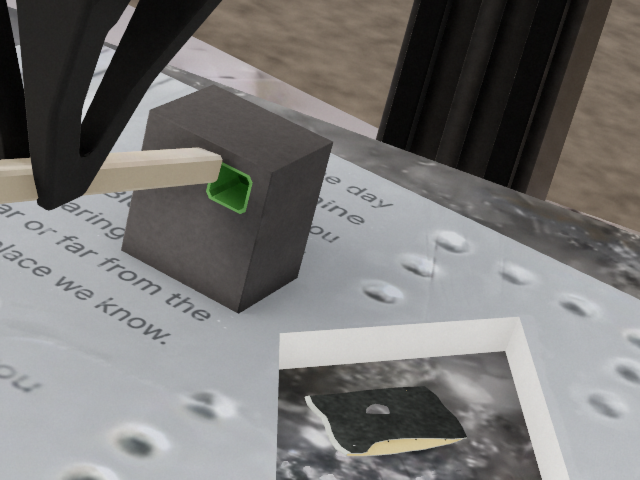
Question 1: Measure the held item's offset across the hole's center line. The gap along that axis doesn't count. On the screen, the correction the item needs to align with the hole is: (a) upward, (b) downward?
(b) downward
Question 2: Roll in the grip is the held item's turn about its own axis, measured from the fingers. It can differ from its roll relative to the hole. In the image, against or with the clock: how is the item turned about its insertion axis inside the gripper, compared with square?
against the clock
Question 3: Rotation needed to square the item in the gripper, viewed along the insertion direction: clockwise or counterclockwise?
Clockwise
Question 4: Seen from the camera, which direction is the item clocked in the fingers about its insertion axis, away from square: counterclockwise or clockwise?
counterclockwise
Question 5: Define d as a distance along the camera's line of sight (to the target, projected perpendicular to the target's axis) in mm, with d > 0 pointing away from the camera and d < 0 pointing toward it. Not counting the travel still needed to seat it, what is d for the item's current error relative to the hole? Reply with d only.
1
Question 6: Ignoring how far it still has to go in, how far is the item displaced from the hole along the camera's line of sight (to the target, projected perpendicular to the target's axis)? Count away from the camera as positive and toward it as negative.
+1 mm
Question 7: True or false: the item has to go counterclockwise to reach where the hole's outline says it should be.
False.
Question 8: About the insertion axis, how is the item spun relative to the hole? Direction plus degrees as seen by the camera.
CCW 6°
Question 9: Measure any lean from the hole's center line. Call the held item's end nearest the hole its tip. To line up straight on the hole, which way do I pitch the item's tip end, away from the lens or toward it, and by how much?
Toward the lens, 10°
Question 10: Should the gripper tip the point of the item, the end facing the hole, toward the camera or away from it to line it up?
Toward the camera
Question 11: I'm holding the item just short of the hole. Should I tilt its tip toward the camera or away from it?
Toward the camera.
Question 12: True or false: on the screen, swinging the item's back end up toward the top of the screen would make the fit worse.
True
